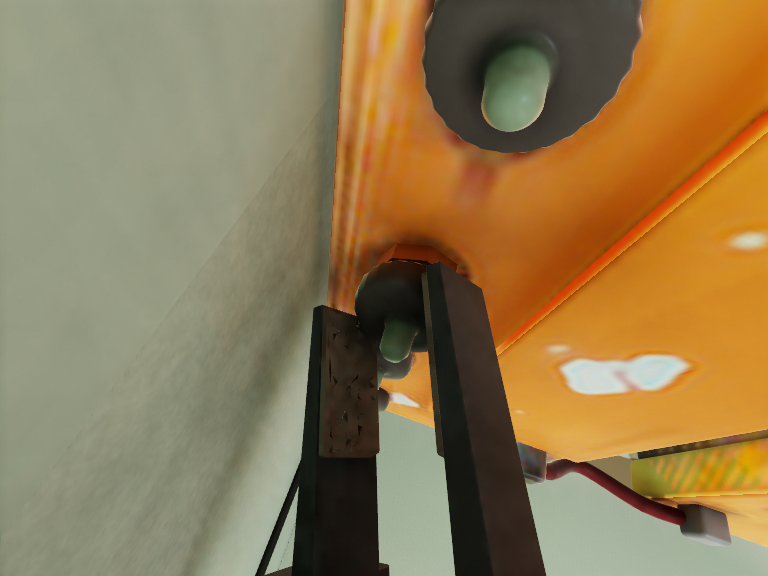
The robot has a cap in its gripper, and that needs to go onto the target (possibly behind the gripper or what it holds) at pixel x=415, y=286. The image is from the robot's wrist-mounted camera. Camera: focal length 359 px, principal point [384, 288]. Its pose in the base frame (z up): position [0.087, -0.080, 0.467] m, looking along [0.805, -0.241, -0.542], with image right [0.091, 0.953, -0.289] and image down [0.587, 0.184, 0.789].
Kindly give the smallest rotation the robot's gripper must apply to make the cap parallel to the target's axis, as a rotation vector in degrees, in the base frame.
[2, 11, 0]
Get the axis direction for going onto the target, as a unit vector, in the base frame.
[0.00, 0.00, -1.00]
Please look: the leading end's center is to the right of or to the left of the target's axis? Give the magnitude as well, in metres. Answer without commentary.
0.0003 m left
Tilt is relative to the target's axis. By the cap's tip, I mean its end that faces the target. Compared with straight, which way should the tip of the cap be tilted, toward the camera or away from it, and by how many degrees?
Toward the camera, 11°
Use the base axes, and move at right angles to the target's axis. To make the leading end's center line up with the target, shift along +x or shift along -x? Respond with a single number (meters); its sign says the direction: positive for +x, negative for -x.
0.0002
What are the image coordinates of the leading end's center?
[409, 299]
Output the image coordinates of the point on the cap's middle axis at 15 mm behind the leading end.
[399, 332]
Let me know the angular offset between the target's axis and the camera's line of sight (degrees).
55
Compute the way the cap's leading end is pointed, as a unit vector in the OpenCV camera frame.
[0.27, -0.67, 0.69]
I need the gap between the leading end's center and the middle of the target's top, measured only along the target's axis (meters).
0.0061
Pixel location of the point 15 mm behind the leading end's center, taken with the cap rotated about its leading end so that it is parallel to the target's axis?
[398, 336]
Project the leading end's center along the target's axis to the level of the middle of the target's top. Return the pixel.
[414, 285]
